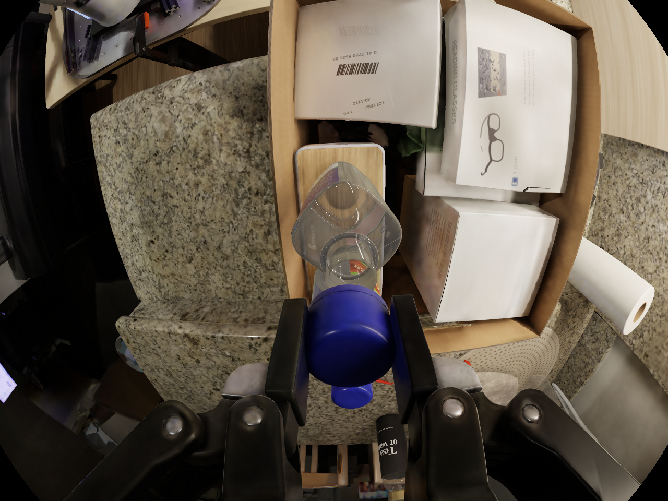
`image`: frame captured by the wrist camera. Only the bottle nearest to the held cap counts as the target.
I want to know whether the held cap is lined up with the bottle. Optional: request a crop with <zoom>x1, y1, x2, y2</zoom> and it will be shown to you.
<zoom>240, 220, 420, 400</zoom>
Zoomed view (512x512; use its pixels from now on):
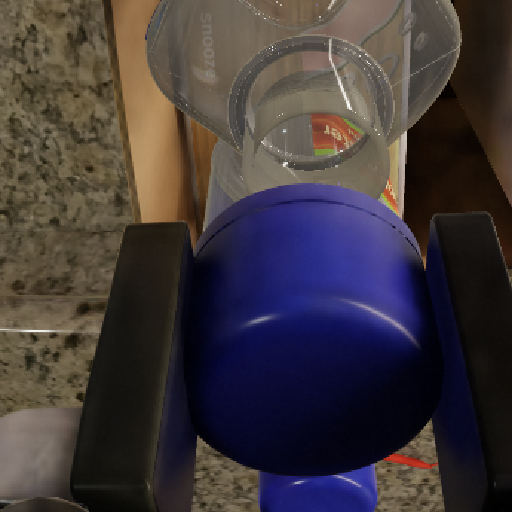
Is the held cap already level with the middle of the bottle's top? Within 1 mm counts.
no
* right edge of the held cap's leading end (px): (423, 271)
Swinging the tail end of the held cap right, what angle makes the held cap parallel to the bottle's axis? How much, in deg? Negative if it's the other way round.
+1
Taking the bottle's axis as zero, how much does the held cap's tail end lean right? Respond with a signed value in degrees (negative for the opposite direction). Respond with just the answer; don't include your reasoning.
-1
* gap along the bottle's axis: 33.2 mm
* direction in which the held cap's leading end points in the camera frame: [0.02, -0.41, 0.91]
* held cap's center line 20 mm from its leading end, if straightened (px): (313, 397)
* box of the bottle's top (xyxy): [243, 104, 390, 229]
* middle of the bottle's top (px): (316, 170)
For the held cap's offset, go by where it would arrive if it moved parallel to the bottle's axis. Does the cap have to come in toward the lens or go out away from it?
out
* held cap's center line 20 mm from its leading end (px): (310, 394)
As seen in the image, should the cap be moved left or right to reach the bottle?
Right
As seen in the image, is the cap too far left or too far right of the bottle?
Too far left
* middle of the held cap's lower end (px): (306, 281)
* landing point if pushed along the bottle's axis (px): (298, 152)
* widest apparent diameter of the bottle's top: 149 px
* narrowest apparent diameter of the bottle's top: 125 px
